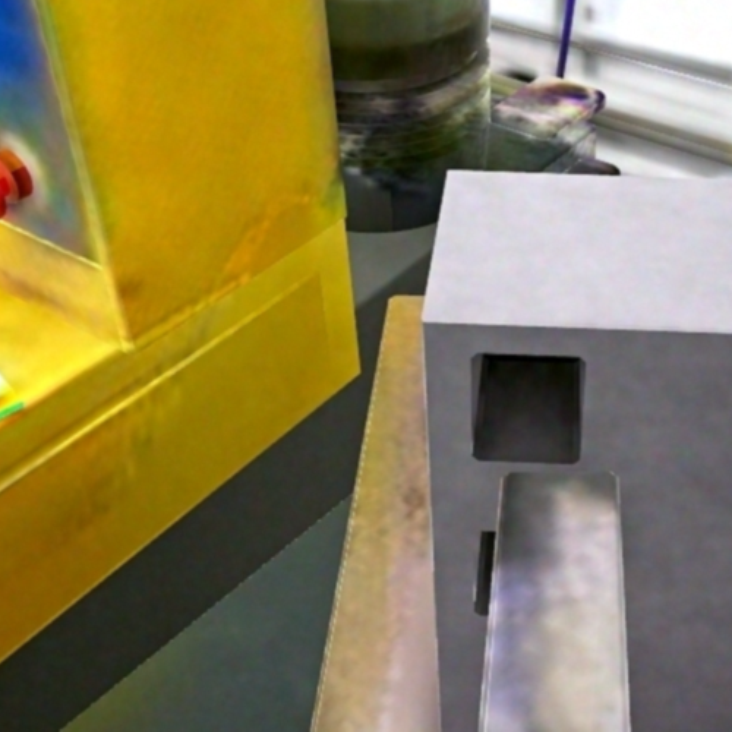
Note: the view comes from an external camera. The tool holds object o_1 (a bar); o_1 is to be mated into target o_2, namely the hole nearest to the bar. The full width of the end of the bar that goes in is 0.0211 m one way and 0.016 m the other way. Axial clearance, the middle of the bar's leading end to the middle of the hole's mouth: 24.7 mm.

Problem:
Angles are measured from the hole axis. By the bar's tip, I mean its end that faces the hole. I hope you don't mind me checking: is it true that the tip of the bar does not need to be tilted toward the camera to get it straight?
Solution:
No

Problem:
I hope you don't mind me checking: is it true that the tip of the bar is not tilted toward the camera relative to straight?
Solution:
Yes

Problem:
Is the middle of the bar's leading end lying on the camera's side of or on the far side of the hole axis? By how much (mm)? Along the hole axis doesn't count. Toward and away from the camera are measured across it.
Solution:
0.5 mm to the camera's side

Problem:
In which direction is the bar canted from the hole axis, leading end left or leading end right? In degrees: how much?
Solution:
0 degrees

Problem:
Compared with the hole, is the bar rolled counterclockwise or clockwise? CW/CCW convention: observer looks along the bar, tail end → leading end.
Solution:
Counterclockwise

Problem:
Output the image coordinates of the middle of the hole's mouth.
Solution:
(527, 410)

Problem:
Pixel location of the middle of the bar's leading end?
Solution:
(561, 526)

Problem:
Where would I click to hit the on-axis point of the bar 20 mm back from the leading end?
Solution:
(559, 631)

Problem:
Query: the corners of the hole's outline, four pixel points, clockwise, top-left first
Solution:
(470, 352), (586, 357), (579, 464), (472, 460)

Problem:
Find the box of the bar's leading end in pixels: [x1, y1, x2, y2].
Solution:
[501, 466, 618, 583]

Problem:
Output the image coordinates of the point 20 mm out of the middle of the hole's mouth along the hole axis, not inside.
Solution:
(522, 503)

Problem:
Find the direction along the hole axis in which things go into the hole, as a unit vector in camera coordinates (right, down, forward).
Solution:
[0.03, -0.60, 0.80]

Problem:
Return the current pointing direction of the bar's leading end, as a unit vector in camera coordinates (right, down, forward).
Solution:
[0.03, -0.50, 0.86]

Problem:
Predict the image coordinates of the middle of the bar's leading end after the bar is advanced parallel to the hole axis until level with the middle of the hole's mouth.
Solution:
(563, 409)

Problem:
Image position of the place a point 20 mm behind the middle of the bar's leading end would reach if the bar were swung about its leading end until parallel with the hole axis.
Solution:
(559, 644)

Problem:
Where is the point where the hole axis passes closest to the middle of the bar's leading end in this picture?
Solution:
(520, 527)
